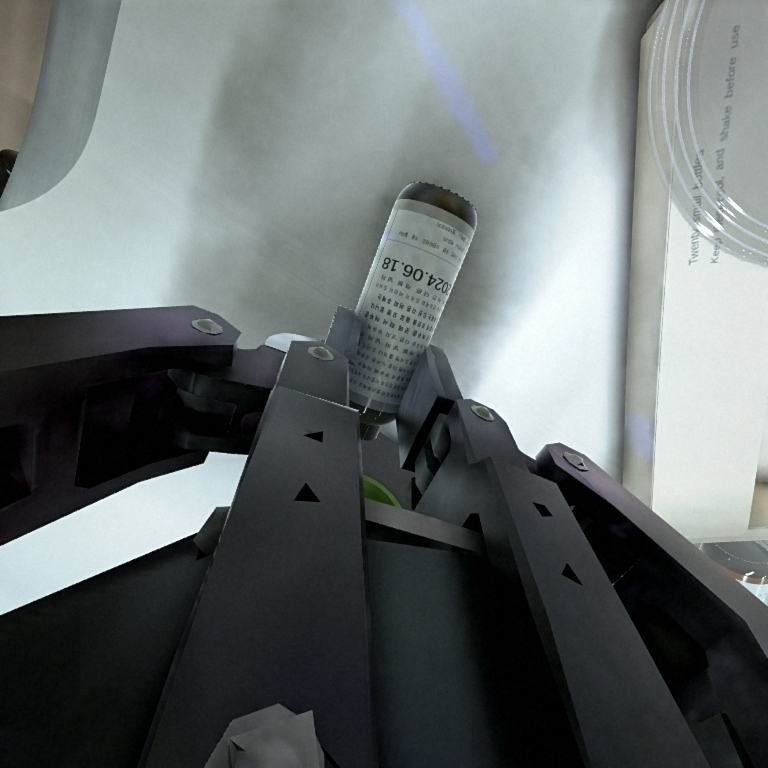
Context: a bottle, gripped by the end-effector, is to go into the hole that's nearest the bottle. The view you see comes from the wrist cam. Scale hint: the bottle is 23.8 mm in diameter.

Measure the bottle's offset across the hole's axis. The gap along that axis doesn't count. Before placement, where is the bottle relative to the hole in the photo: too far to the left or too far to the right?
It's too far to the left.
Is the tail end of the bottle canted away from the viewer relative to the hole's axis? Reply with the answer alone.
yes
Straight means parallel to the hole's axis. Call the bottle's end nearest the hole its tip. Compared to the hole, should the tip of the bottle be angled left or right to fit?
Left.
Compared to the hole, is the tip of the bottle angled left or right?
Right.
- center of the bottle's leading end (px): (353, 427)
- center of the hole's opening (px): (367, 504)
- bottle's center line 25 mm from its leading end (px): (381, 354)
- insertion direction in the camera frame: [-0.50, 0.80, 0.32]
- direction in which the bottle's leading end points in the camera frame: [-0.36, 0.91, 0.20]
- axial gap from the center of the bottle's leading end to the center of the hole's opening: 2.1 cm
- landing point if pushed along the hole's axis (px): (323, 476)
